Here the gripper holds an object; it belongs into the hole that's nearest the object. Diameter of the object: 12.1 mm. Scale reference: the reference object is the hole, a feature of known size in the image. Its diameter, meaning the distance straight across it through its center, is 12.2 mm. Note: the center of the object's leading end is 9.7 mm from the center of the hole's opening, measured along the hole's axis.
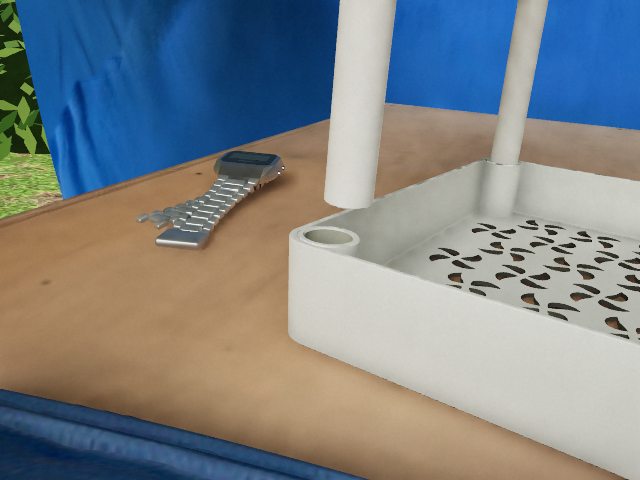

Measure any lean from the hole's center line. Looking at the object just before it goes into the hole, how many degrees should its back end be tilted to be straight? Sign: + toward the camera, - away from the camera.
-4°
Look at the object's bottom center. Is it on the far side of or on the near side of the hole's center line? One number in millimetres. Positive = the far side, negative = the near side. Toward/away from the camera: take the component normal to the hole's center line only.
-0.8
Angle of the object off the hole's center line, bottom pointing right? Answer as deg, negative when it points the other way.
0
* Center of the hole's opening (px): (328, 235)
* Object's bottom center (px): (348, 201)
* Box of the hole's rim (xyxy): [304, 227, 353, 244]
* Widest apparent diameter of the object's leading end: 49 px
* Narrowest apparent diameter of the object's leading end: 16 px
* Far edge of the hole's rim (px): (329, 228)
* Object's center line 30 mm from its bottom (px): (360, 76)
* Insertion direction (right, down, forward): [-0.07, 0.94, 0.33]
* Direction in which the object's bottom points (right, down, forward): [-0.07, 0.92, 0.39]
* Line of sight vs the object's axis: 71°
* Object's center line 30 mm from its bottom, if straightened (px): (360, 75)
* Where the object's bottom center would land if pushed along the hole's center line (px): (345, 238)
